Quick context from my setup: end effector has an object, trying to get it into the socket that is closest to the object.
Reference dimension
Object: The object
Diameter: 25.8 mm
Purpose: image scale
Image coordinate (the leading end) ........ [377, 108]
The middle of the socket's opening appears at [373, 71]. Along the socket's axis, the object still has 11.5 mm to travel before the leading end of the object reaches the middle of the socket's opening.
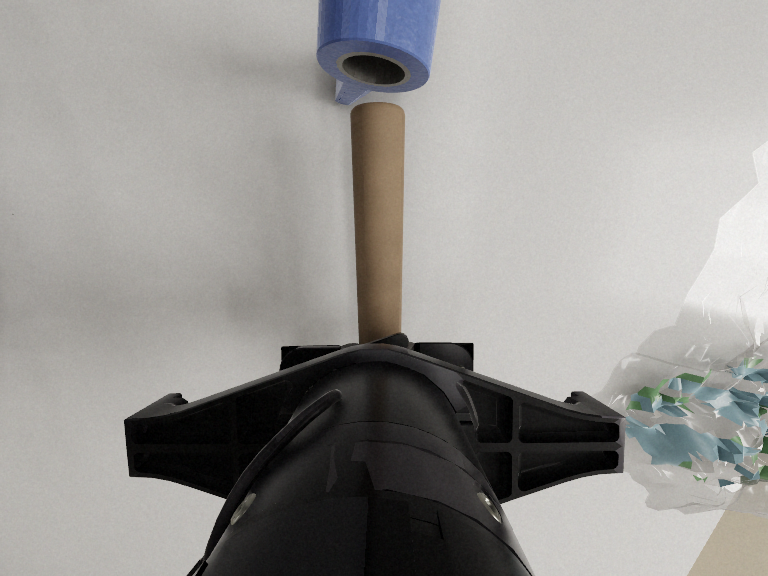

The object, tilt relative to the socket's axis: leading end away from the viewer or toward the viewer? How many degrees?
0 degrees

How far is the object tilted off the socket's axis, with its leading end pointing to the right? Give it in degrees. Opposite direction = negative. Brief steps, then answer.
Leading end at [377, 108]
50 mm back along its center line: [378, 218]
If it were straight, that would be at [366, 217]
The difference has a component of 12.3 px to the right
At about 1.91 px/mm, that's 12.3 / 1.91 = 6.4 mm
Its rear end leans asin(6.4 / 50) = 7° that way, so its leading end points to the left
So: -7

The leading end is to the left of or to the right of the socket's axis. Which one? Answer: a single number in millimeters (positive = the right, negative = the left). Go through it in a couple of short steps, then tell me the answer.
Leading end at [377, 108], socket at [373, 71]
Gap along the axis ≈ 11.5 mm
Pushed straight in, it lands at [380, 79]
Its miss has a component of 7.6 px to the right
Scale that way ≈ 2.28 px/mm
Offset = 7.6 / 2.28 = 3.3 mm
So: 3.3

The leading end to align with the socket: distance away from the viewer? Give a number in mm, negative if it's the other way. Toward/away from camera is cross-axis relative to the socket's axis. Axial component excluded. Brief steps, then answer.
Leading end at [377, 108], socket at [373, 71]
Gap along the axis ≈ 11.5 mm
Pushed straight in, it lands at [380, 79]
Its miss has a component of 7.2 px away from the viewer
Scale that way ≈ 0.93 px/mm
Offset = 7.2 / 0.93 = 7.7 mm
So: -7.7
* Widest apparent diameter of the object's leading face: 54 px
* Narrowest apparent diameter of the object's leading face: 16 px
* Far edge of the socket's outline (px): [373, 83]
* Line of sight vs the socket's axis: 70 degrees
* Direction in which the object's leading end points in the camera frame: [0.00, -0.95, -0.32]
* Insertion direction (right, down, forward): [0.12, -0.94, -0.31]
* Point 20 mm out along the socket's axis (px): [368, 124]
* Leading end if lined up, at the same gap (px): [370, 102]
